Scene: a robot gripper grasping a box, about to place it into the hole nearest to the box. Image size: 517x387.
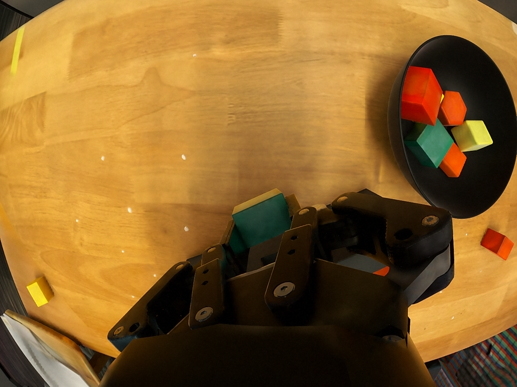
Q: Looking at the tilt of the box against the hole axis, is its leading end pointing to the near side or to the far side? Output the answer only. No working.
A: Near side
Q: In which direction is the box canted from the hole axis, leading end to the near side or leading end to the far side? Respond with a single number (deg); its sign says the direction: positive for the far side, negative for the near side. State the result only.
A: -3
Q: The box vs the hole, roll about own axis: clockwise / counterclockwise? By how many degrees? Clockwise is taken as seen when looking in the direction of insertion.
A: Counterclockwise, 7°
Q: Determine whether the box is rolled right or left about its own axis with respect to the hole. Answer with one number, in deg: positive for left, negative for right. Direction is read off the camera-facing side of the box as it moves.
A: -7
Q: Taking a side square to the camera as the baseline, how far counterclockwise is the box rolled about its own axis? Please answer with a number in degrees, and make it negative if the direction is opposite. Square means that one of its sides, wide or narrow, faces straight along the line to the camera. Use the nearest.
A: -2
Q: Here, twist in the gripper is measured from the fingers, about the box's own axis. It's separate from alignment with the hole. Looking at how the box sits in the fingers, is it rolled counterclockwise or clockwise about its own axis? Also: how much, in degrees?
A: Counterclockwise, 7°
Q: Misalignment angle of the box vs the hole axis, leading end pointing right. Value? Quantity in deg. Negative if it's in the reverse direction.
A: 0
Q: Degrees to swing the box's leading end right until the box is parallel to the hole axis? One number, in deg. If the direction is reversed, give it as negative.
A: 0
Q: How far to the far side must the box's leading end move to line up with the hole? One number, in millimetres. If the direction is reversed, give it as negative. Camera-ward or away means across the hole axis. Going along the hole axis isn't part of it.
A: 1
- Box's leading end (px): [269, 231]
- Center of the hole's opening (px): [282, 259]
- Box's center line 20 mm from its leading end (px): [257, 205]
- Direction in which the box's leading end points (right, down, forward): [0.41, 0.90, 0.12]
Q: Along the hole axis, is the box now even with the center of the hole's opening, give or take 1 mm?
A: No
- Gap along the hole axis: 24 mm
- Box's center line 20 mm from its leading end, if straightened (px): [258, 205]
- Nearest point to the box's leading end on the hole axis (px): [269, 231]
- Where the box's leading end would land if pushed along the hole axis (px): [283, 260]
